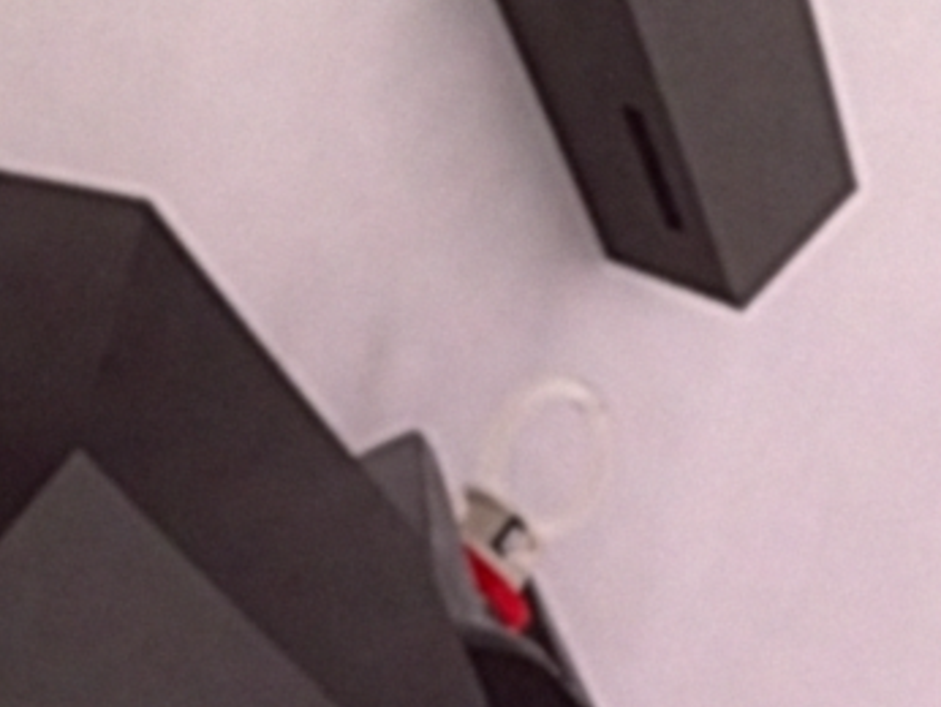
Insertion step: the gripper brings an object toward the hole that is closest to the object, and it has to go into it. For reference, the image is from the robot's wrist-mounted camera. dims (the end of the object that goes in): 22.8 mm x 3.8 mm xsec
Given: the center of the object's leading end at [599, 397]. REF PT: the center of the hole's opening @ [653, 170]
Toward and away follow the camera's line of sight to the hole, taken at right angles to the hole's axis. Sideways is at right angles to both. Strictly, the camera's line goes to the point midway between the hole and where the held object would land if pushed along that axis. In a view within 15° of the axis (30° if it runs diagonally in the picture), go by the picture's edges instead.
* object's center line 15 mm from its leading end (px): [533, 479]
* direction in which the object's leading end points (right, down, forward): [0.57, -0.74, 0.36]
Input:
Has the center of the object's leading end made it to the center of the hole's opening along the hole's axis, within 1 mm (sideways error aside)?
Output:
no
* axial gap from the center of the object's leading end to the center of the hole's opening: 29 mm
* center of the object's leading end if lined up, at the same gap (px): [514, 303]
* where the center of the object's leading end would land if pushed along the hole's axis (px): [731, 260]
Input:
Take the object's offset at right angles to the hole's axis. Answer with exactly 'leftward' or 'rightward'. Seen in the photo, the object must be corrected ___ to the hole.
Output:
leftward
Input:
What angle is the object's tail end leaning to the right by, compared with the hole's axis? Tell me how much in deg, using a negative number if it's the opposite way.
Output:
5
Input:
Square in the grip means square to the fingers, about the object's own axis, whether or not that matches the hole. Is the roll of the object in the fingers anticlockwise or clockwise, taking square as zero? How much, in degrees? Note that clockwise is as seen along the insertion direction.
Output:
1° anticlockwise
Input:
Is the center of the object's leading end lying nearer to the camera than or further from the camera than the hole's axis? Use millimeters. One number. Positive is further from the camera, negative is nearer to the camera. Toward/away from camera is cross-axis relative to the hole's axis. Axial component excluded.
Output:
3
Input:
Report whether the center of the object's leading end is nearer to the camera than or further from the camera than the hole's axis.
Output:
further
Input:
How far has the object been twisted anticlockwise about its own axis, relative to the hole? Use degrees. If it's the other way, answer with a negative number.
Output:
8
